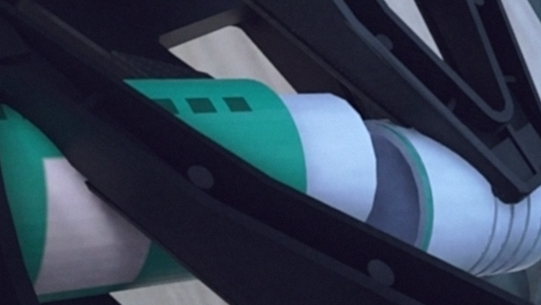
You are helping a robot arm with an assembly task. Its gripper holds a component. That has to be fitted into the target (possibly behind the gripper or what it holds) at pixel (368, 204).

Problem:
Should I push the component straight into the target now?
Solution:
No. Shift the component 5.3 mm toward the bottom of the picture and 9.2 mm away from the viewer. Then slide it straight in.
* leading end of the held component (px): (324, 168)
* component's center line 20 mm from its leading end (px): (196, 178)
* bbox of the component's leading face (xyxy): [279, 93, 376, 244]
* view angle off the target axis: 48.9°
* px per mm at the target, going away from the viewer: 4.5
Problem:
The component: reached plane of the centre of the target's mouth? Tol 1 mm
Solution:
no
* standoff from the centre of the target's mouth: 15.1 mm
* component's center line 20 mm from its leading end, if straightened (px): (194, 176)
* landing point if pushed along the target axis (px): (408, 164)
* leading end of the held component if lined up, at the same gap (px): (286, 211)
